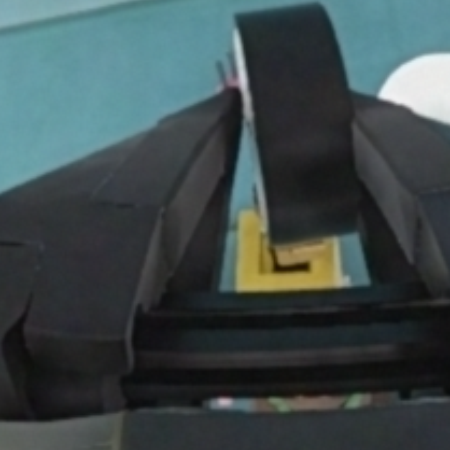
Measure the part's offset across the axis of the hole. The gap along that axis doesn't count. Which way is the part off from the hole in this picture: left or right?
right
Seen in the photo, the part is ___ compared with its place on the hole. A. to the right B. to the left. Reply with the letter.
A
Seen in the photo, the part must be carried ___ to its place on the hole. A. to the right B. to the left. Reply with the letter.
B
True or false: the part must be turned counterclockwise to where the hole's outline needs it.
False
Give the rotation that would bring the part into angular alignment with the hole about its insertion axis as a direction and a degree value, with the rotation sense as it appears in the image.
clockwise 10.6 deg
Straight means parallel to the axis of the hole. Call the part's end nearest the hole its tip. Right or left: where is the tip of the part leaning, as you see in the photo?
left
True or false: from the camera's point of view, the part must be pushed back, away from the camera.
True
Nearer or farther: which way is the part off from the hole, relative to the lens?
Nearer
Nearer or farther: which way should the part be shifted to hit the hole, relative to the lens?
Farther
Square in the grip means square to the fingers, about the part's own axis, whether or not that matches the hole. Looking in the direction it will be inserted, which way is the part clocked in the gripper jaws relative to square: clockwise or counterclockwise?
Counterclockwise
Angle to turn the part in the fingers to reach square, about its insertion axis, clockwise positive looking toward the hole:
+8.5°
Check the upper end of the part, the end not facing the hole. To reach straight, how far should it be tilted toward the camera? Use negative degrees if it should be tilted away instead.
3.6°
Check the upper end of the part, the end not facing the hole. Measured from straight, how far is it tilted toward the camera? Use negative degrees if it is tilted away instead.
-3.6°
